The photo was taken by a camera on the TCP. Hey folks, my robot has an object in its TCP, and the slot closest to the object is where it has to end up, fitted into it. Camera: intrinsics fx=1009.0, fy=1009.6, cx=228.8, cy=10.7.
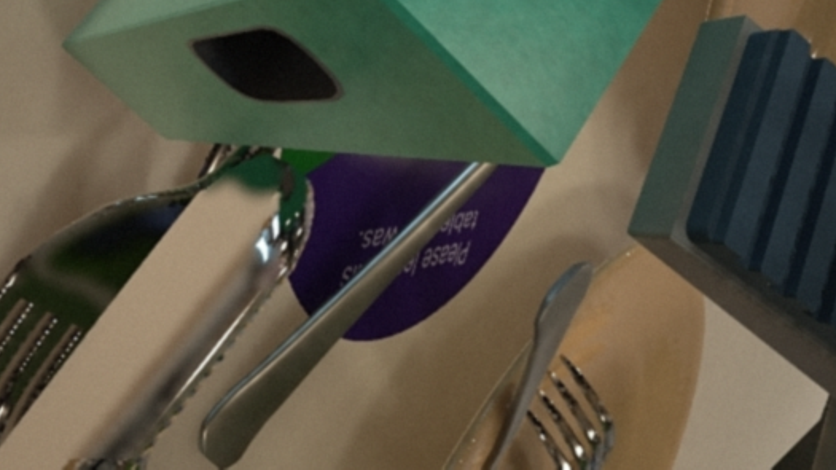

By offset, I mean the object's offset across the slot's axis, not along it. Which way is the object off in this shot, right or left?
It's off to the right.

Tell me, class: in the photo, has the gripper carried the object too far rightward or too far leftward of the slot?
It has carried it too far rightward.

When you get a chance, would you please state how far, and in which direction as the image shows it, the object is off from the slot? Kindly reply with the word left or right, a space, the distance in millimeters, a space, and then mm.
right 8 mm

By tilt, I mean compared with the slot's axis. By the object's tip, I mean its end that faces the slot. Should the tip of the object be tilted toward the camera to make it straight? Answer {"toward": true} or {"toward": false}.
{"toward": false}

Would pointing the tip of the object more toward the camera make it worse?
Yes

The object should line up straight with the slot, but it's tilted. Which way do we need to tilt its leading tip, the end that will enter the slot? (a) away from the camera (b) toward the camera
a

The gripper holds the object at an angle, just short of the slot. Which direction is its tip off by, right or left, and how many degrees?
Right, 2 degrees
